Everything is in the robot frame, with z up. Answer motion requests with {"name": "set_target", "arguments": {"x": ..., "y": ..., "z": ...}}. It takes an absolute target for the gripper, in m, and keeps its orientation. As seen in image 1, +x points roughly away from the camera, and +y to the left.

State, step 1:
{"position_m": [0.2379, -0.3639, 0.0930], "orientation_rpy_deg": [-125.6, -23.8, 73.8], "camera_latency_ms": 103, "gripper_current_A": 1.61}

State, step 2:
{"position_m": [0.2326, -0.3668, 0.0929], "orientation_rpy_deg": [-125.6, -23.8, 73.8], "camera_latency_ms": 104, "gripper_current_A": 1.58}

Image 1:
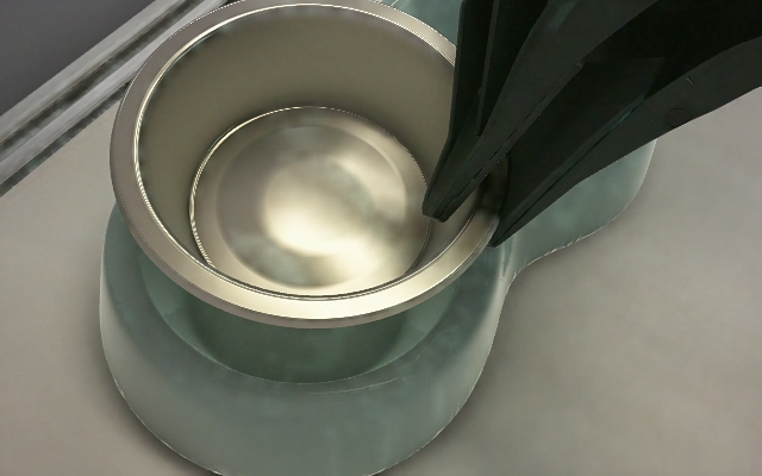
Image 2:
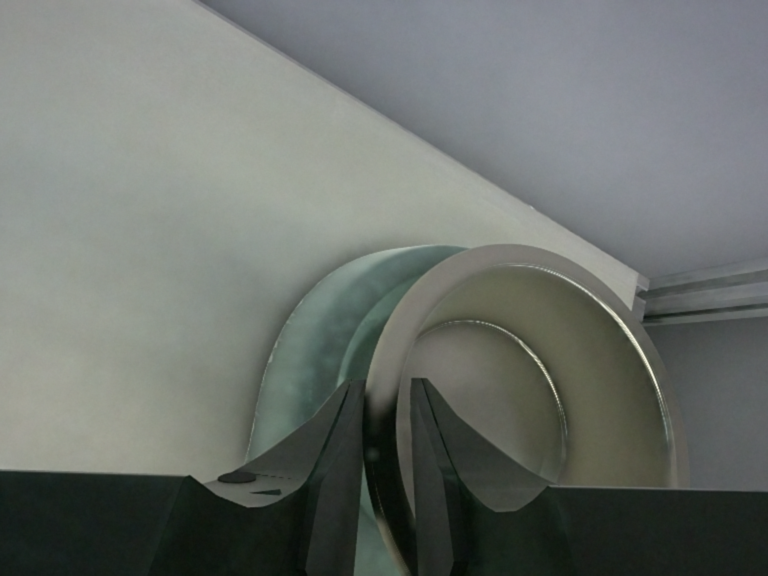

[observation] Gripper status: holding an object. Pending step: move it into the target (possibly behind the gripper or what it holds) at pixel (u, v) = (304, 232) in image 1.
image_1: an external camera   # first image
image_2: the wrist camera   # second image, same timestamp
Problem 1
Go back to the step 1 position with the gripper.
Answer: {"name": "set_target", "arguments": {"x": 0.2379, "y": -0.3639, "z": 0.0930}}
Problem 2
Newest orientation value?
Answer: [-125.6, -23.8, 73.8]
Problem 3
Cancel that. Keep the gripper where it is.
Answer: {"name": "set_target", "arguments": {"x": 0.2326, "y": -0.3668, "z": 0.0929}}
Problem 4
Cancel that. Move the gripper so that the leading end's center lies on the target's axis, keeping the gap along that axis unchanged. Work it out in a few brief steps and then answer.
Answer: Now at [0.2326, -0.3668, 0.0929]
Move by [-0.0079, 0.0036, 0.0000]
x: 0.2326 - 0.0079 = 0.2247
y: -0.3668 + 0.0036 = -0.3632
z: 0.0929 + 0.0000 = 0.0929
So: {"name": "set_target", "arguments": {"x": 0.2247, "y": -0.3632, "z": 0.0929}}
